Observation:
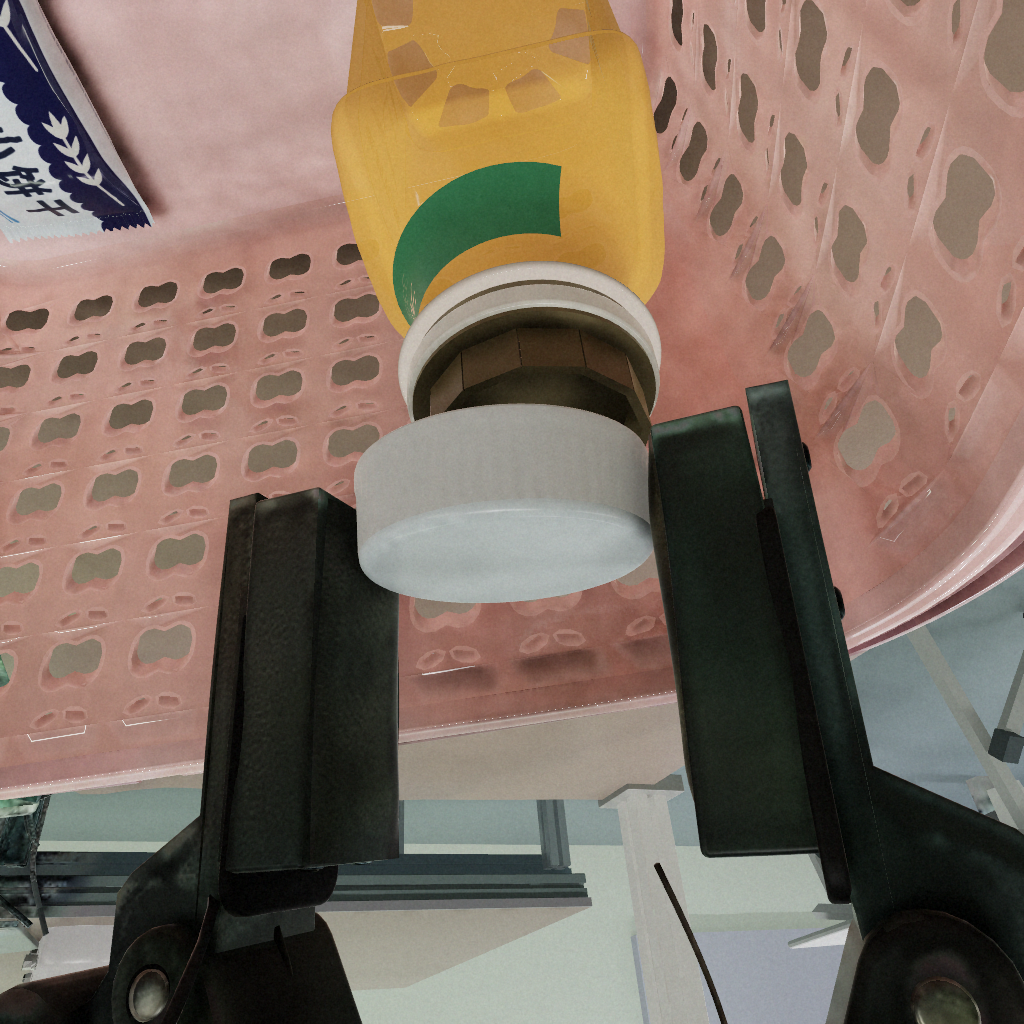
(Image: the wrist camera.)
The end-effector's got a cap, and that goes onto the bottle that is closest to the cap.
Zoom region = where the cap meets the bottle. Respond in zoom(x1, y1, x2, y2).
zoom(140, 160, 740, 760)
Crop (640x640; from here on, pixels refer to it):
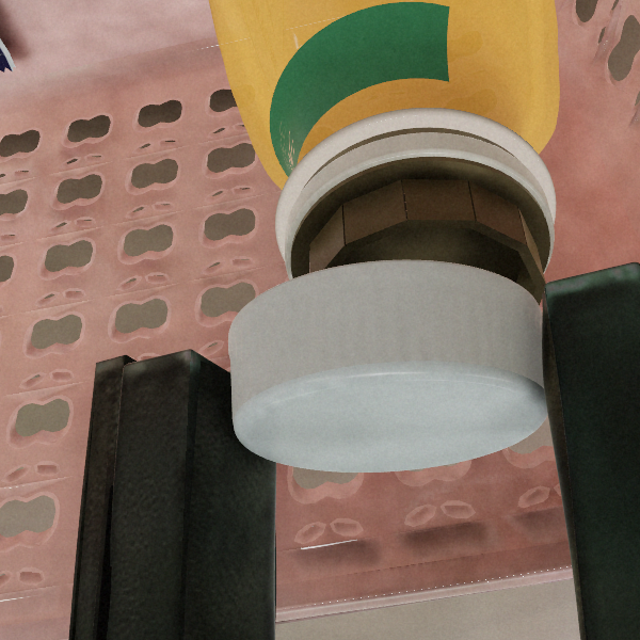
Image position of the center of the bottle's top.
(426, 306)
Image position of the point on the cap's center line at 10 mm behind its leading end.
(391, 410)
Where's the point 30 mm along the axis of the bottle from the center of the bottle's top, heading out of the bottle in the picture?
(452, 497)
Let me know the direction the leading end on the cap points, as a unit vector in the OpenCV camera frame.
[-0.07, -0.93, 0.37]
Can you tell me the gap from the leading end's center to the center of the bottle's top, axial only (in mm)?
10
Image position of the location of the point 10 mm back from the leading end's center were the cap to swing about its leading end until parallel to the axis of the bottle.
(392, 401)
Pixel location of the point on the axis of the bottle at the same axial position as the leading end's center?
(434, 363)
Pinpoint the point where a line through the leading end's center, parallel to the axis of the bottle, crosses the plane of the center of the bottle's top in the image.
(380, 277)
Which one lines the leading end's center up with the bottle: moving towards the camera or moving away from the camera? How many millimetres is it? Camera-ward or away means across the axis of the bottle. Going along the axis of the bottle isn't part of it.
7 mm away
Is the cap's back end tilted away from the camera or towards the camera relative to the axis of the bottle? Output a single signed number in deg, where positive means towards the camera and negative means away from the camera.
-14.4
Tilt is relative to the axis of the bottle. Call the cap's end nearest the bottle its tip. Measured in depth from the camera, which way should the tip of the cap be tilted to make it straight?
Away from the camera
